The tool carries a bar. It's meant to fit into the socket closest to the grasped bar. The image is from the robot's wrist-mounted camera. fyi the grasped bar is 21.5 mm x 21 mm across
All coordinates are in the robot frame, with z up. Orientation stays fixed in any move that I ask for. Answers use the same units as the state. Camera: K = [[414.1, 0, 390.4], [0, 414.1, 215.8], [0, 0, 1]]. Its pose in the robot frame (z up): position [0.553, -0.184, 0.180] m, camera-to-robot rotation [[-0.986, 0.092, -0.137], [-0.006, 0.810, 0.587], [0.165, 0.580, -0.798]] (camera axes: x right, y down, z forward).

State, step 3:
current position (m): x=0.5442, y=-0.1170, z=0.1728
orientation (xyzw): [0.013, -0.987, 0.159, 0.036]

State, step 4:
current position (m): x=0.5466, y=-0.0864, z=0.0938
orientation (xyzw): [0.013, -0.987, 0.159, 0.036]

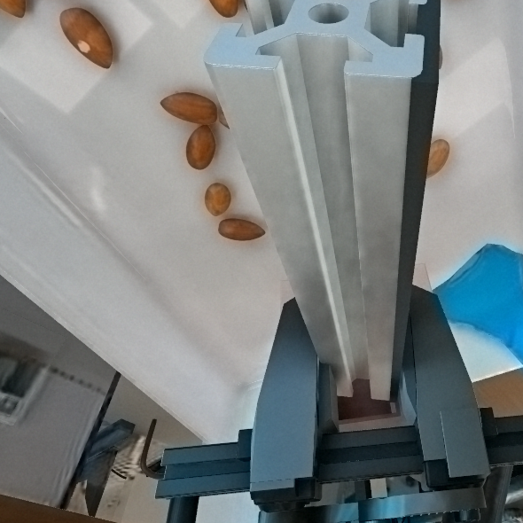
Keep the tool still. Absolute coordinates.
x=0.5466, y=-0.0864, z=0.0938
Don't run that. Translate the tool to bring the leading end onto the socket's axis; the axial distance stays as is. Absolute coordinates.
x=0.5505, y=-0.0864, z=0.0935
